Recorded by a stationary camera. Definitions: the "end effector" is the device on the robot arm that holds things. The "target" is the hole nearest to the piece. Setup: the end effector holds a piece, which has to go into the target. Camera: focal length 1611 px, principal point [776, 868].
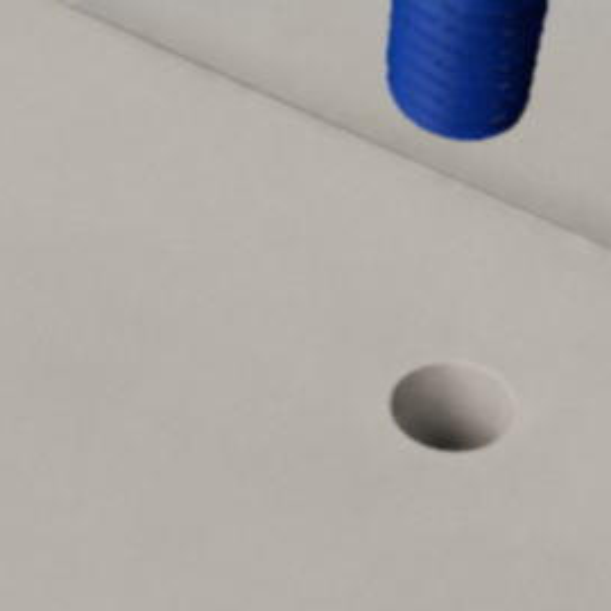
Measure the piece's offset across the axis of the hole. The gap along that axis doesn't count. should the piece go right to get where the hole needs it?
no

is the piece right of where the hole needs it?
yes

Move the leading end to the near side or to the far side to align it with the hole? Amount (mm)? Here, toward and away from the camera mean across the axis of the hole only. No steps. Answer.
5.9 mm to the far side

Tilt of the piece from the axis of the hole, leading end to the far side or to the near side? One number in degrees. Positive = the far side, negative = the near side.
12
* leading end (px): [457, 83]
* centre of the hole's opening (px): [453, 405]
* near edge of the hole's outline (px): [453, 449]
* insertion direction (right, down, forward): [-0.16, 0.49, 0.86]
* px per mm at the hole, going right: 13.5
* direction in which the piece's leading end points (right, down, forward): [-0.29, 0.30, 0.91]
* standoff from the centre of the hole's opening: 30.7 mm
